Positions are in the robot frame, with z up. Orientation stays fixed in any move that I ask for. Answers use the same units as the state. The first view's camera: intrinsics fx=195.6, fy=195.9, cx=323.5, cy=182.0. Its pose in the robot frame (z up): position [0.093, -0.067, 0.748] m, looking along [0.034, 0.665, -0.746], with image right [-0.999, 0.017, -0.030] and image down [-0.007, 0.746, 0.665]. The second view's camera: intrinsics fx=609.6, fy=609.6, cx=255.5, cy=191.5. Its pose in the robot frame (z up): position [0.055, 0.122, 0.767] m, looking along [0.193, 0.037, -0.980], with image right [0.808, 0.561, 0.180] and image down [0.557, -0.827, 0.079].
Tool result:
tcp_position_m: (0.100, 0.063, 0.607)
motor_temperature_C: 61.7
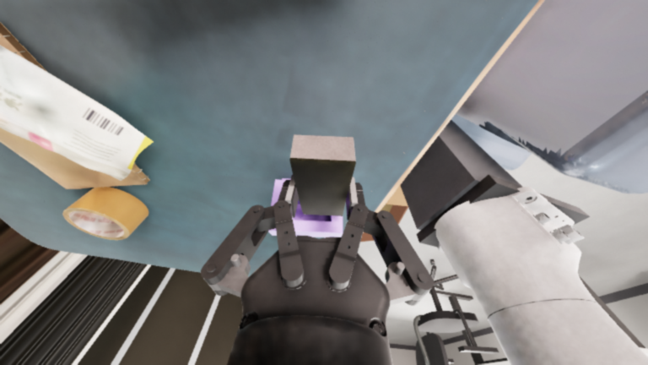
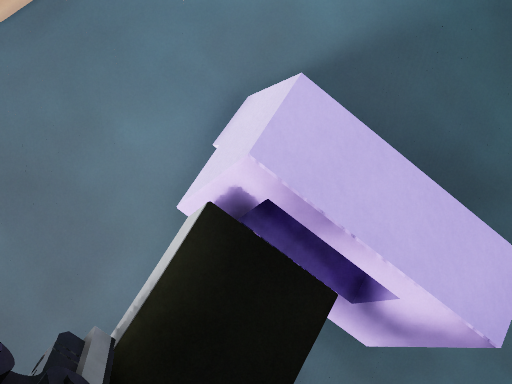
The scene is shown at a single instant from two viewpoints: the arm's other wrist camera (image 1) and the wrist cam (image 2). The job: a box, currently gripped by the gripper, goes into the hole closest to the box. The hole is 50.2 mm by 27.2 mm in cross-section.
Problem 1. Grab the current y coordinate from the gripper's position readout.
0.063 m
